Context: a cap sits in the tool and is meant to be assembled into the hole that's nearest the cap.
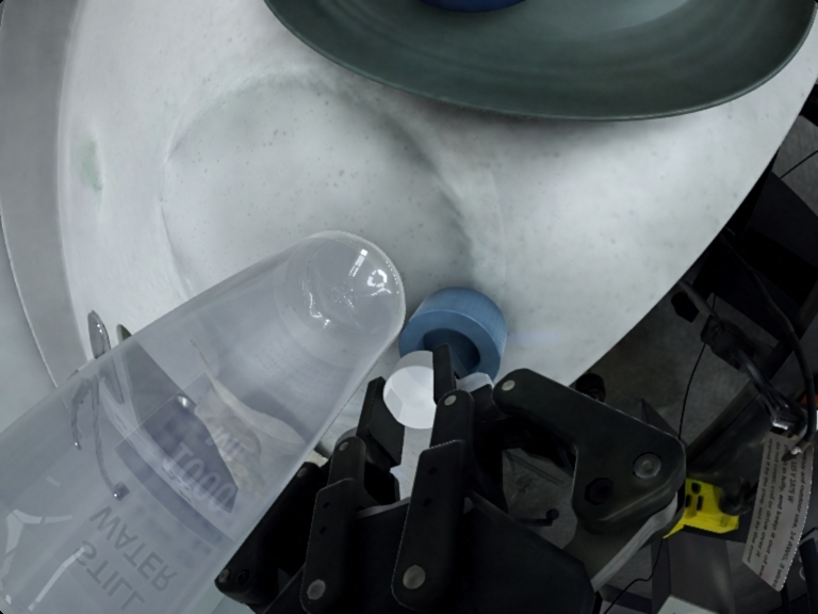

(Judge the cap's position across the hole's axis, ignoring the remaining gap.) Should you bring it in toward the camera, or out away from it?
In toward the camera
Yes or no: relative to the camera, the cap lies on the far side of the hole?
Yes
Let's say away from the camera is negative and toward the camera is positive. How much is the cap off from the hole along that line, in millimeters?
-10.9 mm
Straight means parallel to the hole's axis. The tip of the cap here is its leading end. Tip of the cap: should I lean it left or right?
Right.
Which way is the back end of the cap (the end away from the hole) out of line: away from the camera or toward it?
Toward it
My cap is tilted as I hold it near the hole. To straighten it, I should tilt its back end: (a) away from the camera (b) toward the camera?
a
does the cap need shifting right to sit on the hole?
yes
